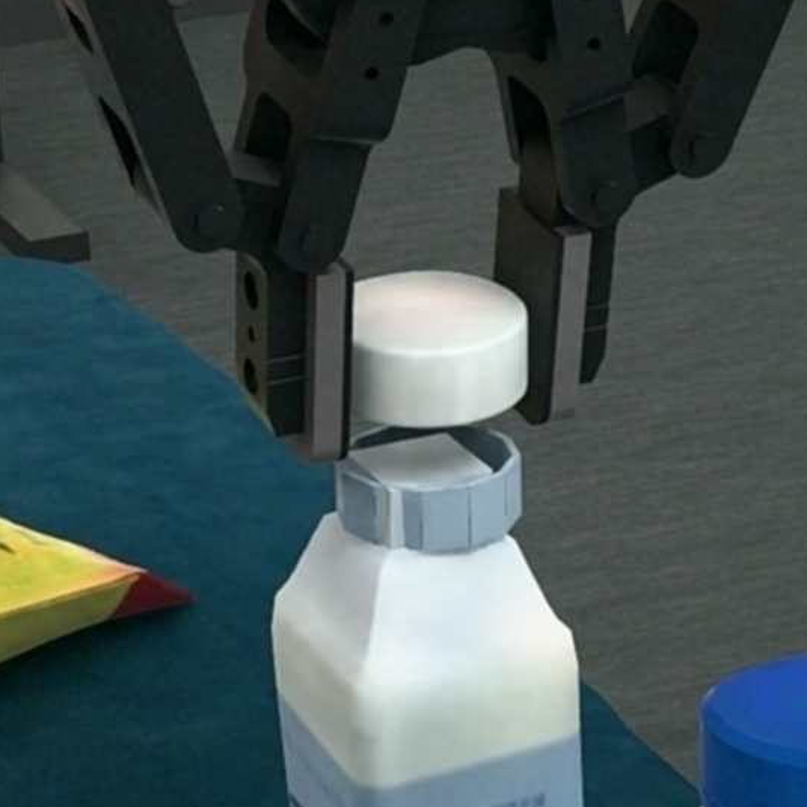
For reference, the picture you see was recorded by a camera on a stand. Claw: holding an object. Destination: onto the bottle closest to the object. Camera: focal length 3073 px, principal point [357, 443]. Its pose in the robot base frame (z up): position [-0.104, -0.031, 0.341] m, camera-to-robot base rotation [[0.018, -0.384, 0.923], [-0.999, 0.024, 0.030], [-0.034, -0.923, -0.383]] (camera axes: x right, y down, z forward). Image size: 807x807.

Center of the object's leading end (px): [422, 384]
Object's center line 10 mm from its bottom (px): [422, 331]
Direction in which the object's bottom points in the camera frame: [0.01, 0.90, 0.43]
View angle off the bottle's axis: 67°

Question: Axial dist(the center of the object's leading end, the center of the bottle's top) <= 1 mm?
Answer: No
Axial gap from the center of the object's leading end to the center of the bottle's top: 12.3 mm
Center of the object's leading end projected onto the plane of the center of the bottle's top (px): [424, 450]
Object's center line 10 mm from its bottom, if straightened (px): [421, 330]
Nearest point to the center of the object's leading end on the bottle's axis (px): [424, 389]

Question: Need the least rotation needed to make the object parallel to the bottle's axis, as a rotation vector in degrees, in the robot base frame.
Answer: [-2, 3, 0]

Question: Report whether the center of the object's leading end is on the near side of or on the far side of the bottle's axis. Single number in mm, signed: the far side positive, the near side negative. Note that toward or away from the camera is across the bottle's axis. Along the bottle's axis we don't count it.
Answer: 2.2

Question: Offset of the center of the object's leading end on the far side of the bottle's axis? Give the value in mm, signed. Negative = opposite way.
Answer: 2.2

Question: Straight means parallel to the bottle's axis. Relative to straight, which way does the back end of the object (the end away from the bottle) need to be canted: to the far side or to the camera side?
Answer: Far side

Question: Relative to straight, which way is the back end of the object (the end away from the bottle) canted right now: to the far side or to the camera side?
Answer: Camera side

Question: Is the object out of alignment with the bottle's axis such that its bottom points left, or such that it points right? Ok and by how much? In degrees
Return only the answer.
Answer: Left, 1°

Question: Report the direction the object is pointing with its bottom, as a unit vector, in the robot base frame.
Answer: [0.05, 0.03, -1.00]
